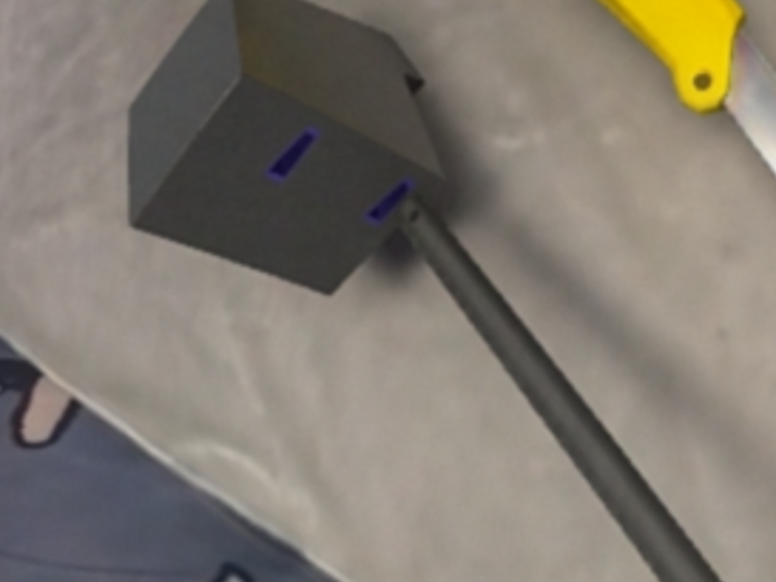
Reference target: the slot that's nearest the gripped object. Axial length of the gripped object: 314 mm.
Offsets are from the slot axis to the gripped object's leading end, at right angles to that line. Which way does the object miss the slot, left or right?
right
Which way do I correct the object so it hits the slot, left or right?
left
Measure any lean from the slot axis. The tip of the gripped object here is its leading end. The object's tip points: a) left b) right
a
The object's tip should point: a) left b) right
b
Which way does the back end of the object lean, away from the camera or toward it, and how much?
Toward the camera, 3.0 degrees.
